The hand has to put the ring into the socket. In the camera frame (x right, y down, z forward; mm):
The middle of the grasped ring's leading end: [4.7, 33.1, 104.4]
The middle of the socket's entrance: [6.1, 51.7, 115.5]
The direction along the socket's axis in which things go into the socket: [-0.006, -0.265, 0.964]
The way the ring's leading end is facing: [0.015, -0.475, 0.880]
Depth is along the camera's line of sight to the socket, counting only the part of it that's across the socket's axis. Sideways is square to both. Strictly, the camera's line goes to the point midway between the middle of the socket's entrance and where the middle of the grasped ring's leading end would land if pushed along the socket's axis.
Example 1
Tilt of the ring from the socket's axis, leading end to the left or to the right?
Right

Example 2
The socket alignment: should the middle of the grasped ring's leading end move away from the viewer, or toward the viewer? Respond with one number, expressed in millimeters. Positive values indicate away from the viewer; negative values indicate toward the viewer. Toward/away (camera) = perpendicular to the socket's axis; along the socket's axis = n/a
20.9

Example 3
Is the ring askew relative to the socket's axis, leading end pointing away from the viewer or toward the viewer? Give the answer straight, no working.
Toward
